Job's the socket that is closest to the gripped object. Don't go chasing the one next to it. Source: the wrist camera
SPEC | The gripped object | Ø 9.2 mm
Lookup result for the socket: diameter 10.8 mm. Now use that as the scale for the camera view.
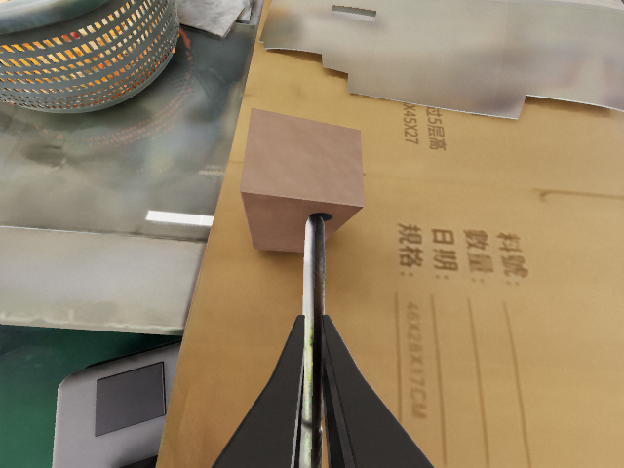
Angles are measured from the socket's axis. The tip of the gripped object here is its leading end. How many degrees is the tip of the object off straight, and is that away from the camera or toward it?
11.0°, toward the camera

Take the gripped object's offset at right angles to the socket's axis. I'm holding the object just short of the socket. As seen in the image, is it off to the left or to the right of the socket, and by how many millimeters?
To the left, 2.5 mm

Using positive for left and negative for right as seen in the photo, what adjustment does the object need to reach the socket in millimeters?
-2.5 mm

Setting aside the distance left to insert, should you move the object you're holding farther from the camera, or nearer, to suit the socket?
Farther

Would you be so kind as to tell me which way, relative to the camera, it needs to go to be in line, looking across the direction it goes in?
Away from the camera

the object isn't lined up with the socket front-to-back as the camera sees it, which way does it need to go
back, away from the camera
